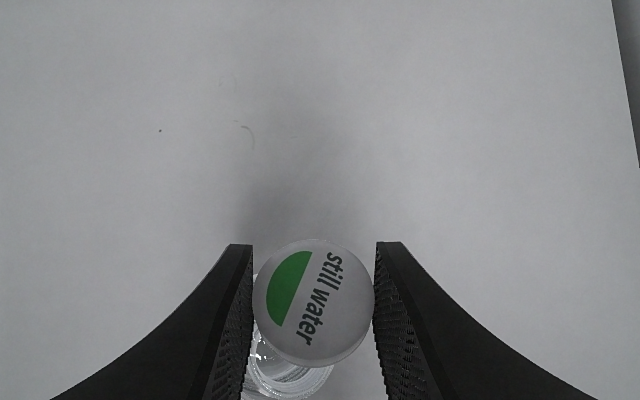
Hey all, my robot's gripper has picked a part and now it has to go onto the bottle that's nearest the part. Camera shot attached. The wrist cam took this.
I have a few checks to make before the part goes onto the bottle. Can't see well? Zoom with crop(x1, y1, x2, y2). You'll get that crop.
crop(130, 100, 430, 400)
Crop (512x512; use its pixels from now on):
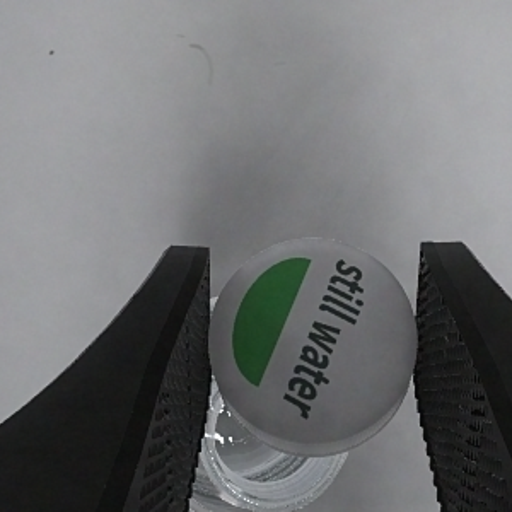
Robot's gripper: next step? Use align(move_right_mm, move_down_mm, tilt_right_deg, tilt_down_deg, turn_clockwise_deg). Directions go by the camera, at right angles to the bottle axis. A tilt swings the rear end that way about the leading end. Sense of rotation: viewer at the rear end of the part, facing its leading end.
align(-3.6, 14.2, 9, 16, 0)
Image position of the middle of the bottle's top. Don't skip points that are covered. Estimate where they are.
(276, 434)
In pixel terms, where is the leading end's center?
(313, 354)
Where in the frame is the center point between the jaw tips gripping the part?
(312, 301)
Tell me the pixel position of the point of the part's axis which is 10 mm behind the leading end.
(312, 336)
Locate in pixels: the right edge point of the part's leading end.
(411, 349)
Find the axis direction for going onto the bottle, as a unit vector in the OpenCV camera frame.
[-0.17, 0.21, 0.96]
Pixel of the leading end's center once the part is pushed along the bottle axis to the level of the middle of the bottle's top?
(297, 352)
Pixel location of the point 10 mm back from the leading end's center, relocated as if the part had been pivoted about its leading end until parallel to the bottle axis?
(323, 355)
